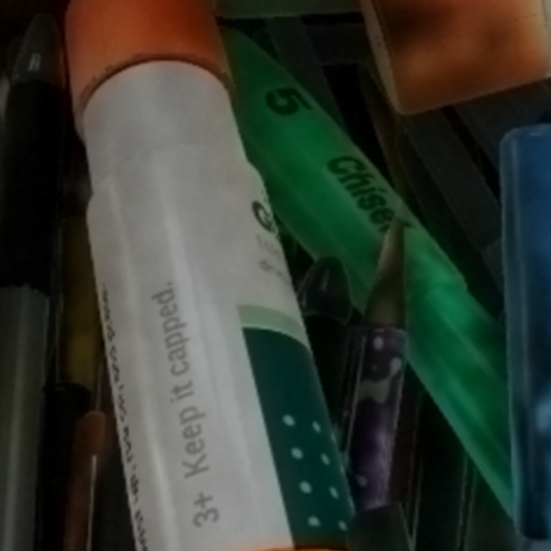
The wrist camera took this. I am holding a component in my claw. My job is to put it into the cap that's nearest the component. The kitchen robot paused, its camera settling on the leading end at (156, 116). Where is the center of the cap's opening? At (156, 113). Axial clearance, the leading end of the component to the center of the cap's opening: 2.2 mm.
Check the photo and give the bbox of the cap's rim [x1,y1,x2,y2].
[81, 57, 230, 165]
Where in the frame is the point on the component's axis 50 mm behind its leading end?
(214, 385)
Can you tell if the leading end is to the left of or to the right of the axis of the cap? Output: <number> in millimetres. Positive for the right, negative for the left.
0
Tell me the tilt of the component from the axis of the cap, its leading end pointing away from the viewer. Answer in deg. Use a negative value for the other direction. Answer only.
0
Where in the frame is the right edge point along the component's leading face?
(229, 101)
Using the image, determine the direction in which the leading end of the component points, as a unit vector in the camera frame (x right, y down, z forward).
[-0.15, -0.72, 0.68]
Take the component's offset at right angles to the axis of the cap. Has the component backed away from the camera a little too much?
No
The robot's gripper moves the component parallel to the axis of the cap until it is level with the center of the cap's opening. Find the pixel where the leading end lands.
(154, 107)
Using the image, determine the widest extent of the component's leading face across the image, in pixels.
148 px
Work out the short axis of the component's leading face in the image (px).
104 px
